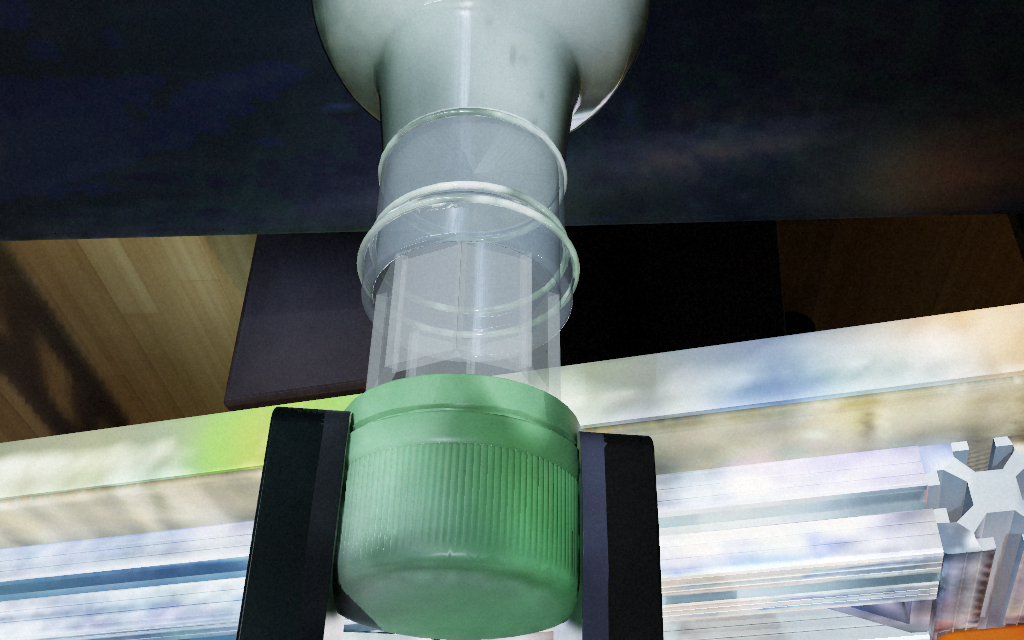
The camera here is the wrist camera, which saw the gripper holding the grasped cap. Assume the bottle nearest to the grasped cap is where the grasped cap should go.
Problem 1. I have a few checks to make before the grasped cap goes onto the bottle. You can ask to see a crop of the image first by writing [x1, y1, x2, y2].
[270, 240, 640, 610]
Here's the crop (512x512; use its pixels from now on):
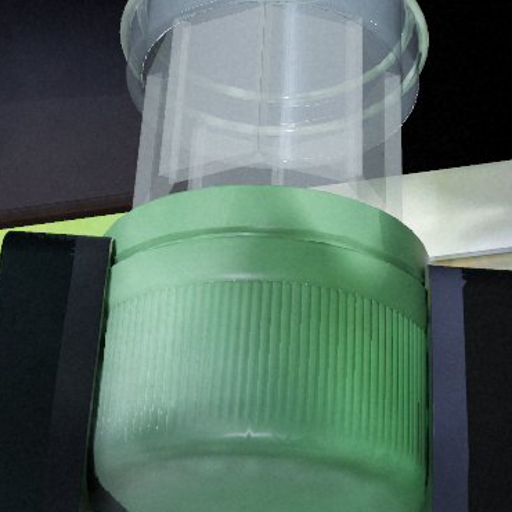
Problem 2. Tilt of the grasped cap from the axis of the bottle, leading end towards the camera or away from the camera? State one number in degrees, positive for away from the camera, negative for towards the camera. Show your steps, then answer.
If it were straight, the grasped cap would be seen about 59° from end-on
It's seen about 64° from end-on
Its tail end leans 64 - 59 = 5° away from the camera, so its leading end points towards the camera
Final answer: -5
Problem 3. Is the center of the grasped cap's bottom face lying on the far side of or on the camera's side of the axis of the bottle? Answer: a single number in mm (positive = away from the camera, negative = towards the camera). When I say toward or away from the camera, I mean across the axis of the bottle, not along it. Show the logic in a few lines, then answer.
Leading end at (264, 263), bottle at (266, 228)
Gap along the axis ≈ 3.0 mm
Pushed straight on, it lands at (266, 230)
Its miss has a component of 1.5 px away from the camera
Scale that way ≈ 6.93 px/mm
Offset = 1.5 / 6.93 = 0.2 mm
Final answer: 0.2
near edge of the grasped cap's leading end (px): (268, 182)
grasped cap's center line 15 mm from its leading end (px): (255, 456)
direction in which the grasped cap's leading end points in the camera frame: [0.01, -0.85, 0.53]
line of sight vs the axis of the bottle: 58°
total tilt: 4°
